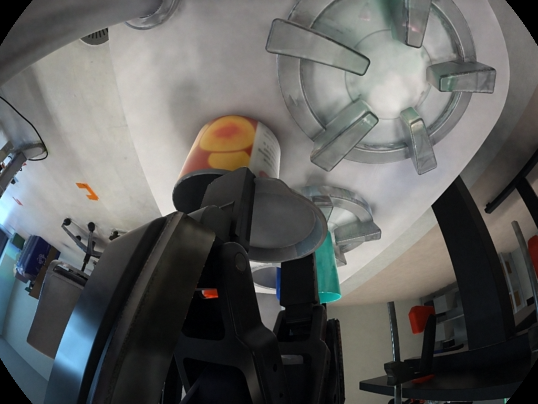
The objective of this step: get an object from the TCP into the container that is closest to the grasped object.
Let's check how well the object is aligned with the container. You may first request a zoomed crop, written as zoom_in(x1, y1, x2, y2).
zoom_in(100, 40, 430, 370)
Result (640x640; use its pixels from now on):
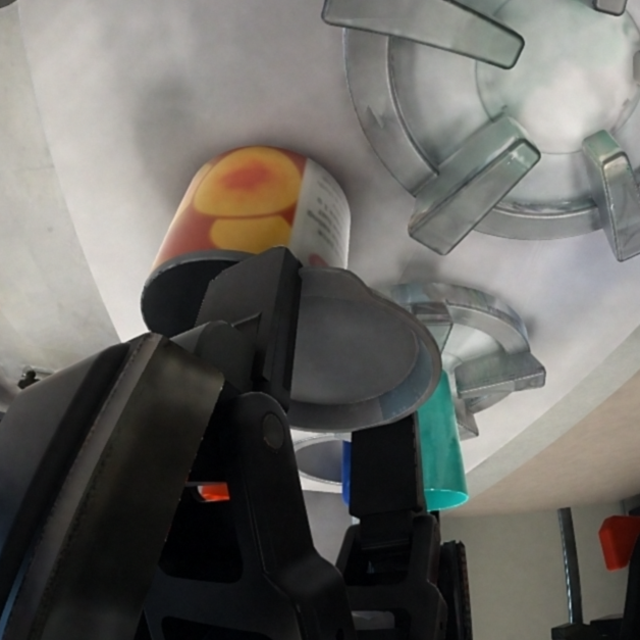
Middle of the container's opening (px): [237, 332]
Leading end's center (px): [320, 350]
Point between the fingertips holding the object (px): [335, 334]
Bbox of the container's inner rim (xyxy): [143, 260, 337, 381]
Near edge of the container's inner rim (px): [240, 261]
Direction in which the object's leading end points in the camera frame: [0.06, -0.73, 0.68]
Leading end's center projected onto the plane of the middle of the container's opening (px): [322, 332]
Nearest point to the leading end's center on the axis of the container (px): [233, 349]
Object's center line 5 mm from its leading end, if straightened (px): [319, 365]
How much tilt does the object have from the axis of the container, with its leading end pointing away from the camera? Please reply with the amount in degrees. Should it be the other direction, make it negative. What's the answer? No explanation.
5
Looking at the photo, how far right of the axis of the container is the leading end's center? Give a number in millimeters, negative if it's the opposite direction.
24.7
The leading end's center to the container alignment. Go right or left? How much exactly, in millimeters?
24.7 mm left
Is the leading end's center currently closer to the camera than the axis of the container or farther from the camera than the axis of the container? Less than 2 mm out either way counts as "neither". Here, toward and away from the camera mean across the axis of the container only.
Closer
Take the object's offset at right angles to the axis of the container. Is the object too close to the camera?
Yes.
